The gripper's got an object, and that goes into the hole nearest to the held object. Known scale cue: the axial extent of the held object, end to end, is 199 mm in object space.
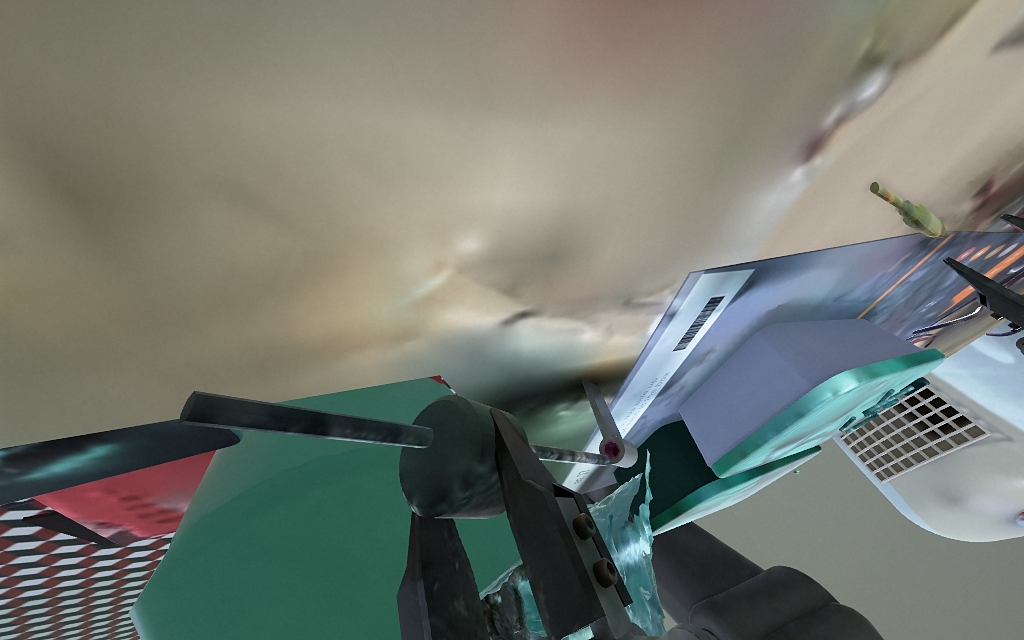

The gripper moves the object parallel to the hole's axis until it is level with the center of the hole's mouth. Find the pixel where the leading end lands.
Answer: [605, 460]
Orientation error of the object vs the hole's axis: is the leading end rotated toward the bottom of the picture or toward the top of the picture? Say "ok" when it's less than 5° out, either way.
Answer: ok
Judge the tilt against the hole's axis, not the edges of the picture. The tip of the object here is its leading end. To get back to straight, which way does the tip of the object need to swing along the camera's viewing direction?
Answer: Away from the camera
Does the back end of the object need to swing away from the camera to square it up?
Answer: No
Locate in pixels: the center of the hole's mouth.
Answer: [611, 449]
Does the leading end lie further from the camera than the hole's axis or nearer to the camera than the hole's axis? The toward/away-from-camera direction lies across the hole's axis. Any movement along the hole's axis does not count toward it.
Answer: Further
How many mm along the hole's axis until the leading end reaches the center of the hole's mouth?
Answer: 1.8 mm
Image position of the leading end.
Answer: [604, 460]
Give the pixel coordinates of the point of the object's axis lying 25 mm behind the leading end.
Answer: [584, 455]
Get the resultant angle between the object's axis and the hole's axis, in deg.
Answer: 2
